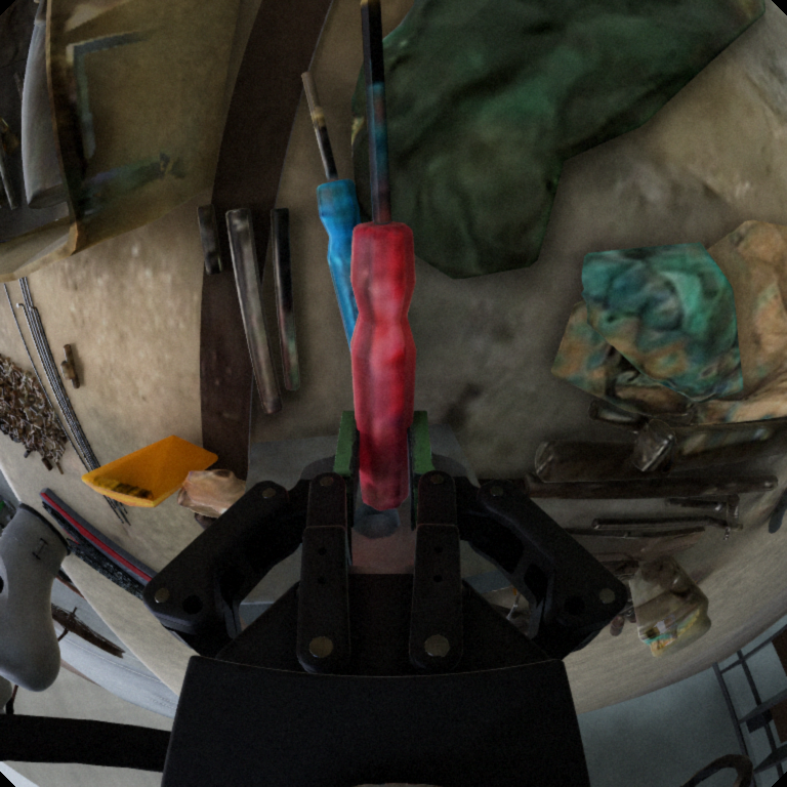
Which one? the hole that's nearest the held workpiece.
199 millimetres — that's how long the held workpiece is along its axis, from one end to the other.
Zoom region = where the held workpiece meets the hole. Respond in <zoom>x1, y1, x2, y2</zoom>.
<zoom>290, 310, 550, 570</zoom>
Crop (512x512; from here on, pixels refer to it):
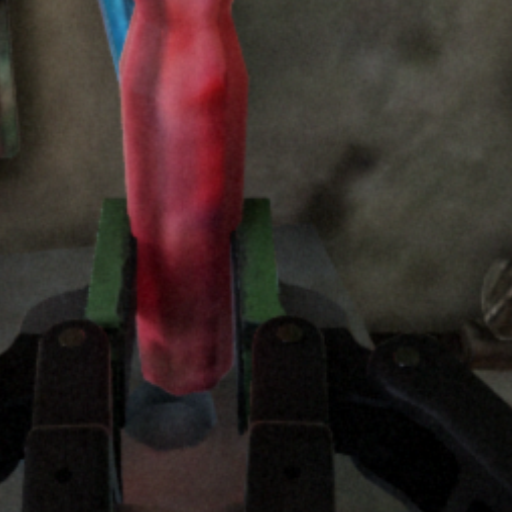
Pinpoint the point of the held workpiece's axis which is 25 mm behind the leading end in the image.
(184, 292)
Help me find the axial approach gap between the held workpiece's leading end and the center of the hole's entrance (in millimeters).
15.3
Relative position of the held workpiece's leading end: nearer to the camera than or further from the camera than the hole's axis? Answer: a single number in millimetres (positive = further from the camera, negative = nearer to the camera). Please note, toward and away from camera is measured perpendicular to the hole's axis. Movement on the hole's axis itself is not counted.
3.4
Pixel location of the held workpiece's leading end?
(186, 363)
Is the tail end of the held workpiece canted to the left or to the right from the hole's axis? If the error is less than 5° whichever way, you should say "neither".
neither
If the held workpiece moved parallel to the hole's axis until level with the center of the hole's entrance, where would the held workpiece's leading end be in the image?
(186, 402)
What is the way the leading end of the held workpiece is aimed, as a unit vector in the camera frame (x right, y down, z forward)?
[0.00, 0.82, 0.57]
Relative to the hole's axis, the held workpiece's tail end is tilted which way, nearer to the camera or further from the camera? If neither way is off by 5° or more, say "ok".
ok
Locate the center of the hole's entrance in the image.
(168, 412)
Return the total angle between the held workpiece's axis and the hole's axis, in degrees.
3
